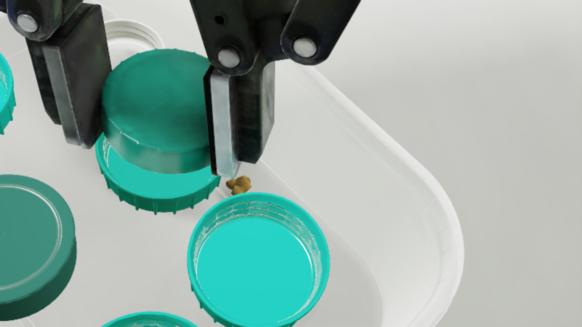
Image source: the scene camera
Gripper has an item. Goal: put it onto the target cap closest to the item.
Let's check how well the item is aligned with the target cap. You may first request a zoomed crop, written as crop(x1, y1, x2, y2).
crop(40, 30, 290, 280)
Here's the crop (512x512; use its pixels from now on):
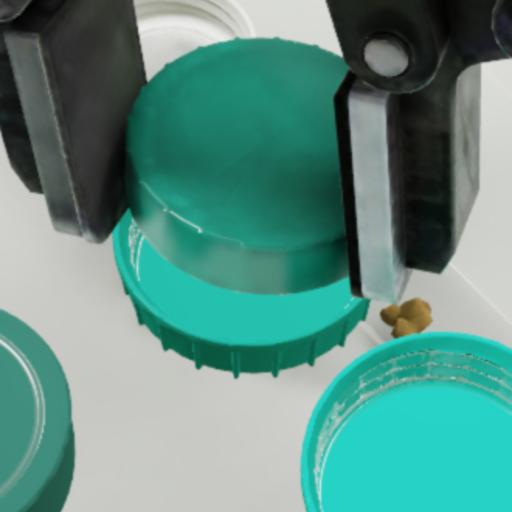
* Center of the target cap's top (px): (254, 227)
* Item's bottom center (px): (268, 182)
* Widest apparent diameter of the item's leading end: 280 px
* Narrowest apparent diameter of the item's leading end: 214 px
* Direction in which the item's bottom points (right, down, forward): [-0.19, 0.59, 0.79]
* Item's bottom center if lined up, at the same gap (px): (254, 215)
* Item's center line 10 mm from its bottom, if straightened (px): (269, 142)
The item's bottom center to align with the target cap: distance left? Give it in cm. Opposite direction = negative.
0.18
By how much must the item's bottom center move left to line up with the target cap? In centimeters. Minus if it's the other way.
0.18
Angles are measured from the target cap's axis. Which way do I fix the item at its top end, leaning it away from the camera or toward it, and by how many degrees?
Toward the camera, 5°
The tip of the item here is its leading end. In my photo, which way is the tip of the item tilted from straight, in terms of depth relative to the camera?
Toward the camera
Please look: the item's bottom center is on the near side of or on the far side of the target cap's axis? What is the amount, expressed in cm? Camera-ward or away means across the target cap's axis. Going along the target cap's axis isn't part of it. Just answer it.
Far side, 0.60 cm
